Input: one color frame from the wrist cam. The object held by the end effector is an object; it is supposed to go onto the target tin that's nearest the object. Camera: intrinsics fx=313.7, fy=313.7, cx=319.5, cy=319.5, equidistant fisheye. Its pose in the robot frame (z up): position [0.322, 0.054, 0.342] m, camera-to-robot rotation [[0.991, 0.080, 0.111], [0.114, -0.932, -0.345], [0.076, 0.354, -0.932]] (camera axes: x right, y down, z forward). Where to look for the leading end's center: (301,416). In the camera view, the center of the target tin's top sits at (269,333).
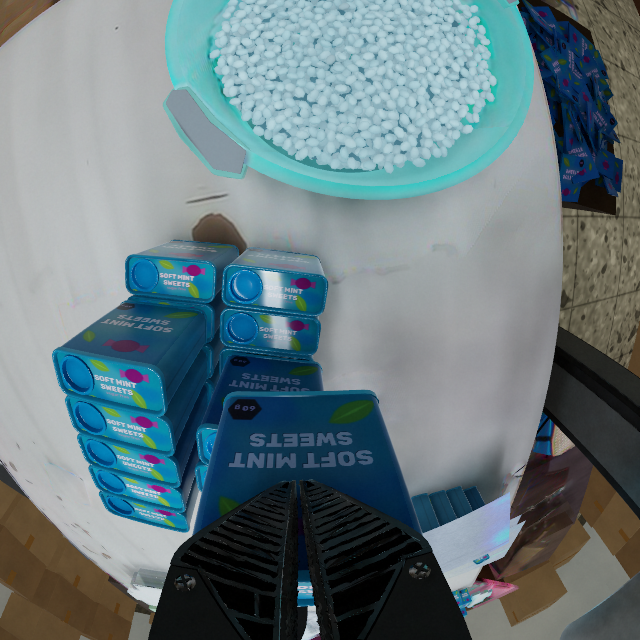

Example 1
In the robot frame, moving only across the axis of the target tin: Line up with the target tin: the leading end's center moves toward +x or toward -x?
-x
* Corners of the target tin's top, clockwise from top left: (220,306), (323,318), (316,357), (219,346)
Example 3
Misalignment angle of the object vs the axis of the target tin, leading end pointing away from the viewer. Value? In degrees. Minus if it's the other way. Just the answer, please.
-3
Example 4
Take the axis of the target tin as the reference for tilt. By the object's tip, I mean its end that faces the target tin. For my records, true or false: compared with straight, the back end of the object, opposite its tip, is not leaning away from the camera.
False
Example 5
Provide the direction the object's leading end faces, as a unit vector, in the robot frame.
[0.00, 0.05, -1.00]
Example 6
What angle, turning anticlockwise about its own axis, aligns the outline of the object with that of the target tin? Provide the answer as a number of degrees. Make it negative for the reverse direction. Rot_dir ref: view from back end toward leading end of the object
-8
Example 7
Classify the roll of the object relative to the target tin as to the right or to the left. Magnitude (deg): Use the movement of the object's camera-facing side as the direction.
8° left
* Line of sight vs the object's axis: 42°
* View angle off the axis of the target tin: 24°
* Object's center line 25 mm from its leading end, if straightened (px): (302,447)
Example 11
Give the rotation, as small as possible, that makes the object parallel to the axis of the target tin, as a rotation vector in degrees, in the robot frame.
[-3, 0, 0]
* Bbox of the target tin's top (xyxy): [219, 306, 323, 357]
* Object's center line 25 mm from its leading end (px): (302,449)
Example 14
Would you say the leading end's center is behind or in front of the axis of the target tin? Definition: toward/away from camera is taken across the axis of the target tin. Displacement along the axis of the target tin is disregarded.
Behind
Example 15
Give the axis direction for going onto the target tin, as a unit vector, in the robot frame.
[0.00, 0.00, -1.00]
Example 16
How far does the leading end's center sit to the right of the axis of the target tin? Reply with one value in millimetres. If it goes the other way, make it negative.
24.8
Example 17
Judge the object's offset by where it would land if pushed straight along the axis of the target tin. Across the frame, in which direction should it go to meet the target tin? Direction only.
left
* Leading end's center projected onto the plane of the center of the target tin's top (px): (298,341)
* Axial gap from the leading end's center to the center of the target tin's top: 100.4 mm
